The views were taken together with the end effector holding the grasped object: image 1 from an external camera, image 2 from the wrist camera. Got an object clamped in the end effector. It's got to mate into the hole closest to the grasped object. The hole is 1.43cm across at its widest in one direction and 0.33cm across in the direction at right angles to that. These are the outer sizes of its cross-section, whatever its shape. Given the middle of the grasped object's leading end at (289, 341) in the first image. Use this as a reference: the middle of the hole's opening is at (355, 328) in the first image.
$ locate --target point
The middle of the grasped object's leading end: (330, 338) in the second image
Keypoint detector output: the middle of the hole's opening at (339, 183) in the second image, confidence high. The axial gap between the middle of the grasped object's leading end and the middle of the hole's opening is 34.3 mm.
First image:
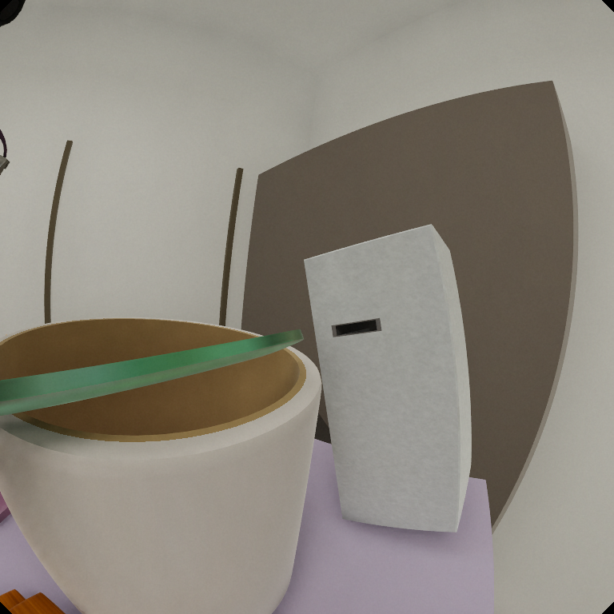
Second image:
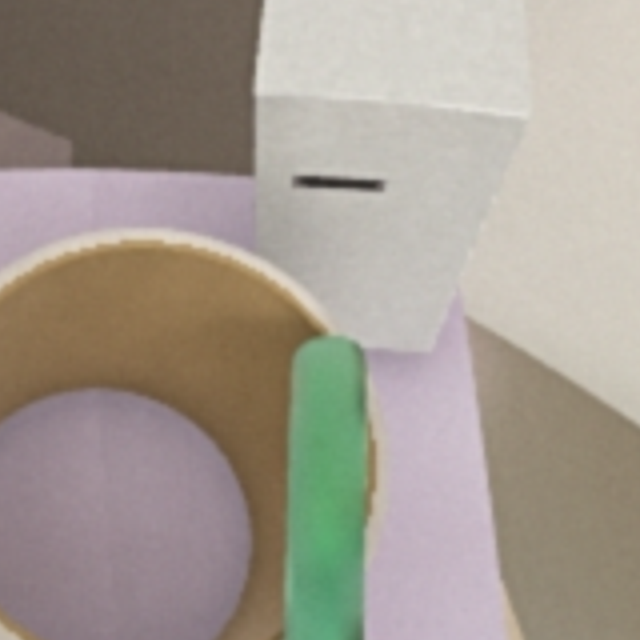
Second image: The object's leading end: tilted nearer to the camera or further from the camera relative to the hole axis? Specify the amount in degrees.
nearer, 1.5 degrees
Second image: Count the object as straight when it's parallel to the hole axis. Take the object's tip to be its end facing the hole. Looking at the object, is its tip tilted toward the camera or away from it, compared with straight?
toward
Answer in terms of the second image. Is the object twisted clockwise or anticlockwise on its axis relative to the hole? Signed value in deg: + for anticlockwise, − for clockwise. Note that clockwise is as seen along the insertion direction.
13.6
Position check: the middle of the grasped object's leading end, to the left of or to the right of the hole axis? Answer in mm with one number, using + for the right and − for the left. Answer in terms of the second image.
0
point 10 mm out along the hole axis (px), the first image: (341, 331)
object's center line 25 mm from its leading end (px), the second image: (327, 471)
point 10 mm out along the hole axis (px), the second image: (337, 225)
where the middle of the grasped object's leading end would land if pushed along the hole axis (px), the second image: (336, 182)
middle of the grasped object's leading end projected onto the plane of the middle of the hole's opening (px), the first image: (354, 327)
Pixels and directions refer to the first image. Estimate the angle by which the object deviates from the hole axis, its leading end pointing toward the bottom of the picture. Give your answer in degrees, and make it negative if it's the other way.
-1.5
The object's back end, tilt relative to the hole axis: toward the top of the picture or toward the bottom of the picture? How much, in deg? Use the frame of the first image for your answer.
down, 1.5 degrees
